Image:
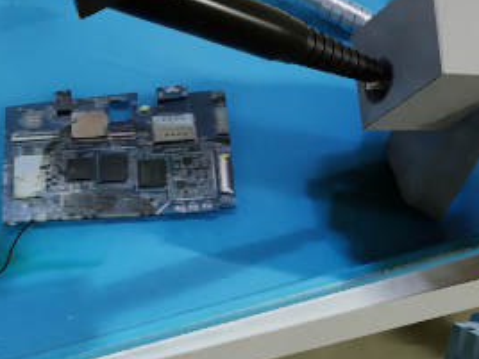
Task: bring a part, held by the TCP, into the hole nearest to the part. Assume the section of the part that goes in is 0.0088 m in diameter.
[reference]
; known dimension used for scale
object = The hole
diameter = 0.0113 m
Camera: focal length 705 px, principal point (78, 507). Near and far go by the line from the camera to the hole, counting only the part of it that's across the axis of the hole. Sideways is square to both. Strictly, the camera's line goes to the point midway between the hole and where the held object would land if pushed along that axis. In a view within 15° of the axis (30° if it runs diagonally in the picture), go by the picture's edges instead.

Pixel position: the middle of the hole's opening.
(378, 81)

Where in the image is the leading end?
(375, 73)

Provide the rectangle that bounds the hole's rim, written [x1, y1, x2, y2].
[366, 60, 392, 101]

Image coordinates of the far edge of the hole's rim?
(366, 81)

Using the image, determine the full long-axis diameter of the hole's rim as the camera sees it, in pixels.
43

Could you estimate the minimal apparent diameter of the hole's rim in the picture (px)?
24

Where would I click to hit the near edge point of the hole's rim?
(391, 81)

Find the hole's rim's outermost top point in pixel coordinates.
(383, 60)

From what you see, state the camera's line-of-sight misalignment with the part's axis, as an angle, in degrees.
44

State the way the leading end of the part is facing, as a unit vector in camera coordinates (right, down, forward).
[0.87, -0.06, 0.50]

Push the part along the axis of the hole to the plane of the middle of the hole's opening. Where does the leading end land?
(383, 73)

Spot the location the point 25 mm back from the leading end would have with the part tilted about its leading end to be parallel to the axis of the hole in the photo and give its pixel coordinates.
(310, 71)

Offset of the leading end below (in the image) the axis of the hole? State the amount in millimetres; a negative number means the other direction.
-2.3

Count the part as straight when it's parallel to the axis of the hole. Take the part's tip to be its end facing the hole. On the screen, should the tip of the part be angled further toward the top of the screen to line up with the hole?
Yes

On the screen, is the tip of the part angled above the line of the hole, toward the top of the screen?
No

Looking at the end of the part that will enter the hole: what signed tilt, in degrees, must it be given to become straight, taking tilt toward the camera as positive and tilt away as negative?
7°

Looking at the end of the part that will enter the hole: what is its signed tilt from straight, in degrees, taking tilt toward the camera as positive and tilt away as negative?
-7°

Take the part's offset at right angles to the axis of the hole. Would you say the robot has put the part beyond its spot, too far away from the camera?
No
